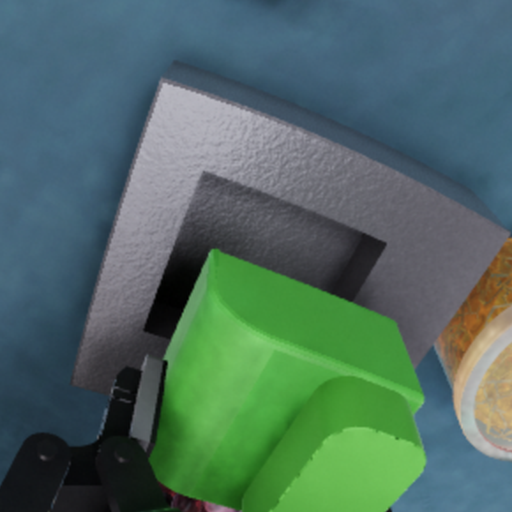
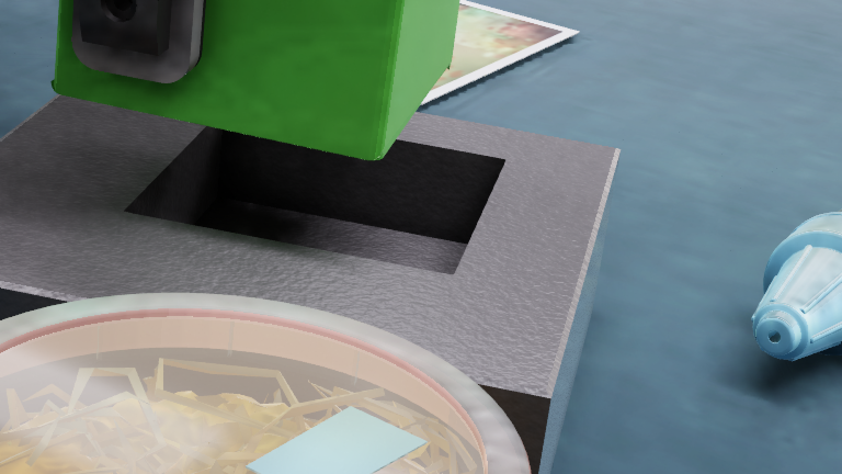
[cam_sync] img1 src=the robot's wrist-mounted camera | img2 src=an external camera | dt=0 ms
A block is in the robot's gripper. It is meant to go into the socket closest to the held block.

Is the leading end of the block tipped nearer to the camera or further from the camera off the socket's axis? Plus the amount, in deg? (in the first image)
Further, 1°
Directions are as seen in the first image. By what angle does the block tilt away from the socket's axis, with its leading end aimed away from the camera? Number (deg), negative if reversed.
+1
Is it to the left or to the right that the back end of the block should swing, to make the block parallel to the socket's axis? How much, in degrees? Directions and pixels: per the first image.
0°
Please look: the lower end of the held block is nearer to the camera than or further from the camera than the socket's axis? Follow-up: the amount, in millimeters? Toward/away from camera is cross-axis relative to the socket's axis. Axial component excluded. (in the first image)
Further, 15.2 mm
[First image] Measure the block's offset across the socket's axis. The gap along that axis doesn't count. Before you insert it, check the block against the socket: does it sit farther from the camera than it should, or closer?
Farther
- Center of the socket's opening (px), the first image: (260, 287)
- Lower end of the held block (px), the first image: (266, 361)
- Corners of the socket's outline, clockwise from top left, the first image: (202, 170), (387, 243), (303, 381), (142, 331)
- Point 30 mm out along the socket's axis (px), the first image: (264, 338)
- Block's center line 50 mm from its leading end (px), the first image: (273, 478)
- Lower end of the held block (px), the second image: (264, 80)
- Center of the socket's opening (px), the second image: (328, 183)
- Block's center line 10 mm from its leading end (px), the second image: (269, 31)
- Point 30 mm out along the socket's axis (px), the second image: (342, 43)
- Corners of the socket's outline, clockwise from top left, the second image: (224, 107), (506, 159), (453, 275), (122, 211)
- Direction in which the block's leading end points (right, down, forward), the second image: [-0.14, 0.91, 0.39]
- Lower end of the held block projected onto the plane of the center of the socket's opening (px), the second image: (255, 183)
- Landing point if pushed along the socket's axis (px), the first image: (263, 323)
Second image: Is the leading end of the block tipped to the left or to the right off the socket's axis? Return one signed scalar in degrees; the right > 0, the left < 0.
-1
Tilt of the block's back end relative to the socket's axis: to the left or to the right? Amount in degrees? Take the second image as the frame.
Right, 1°
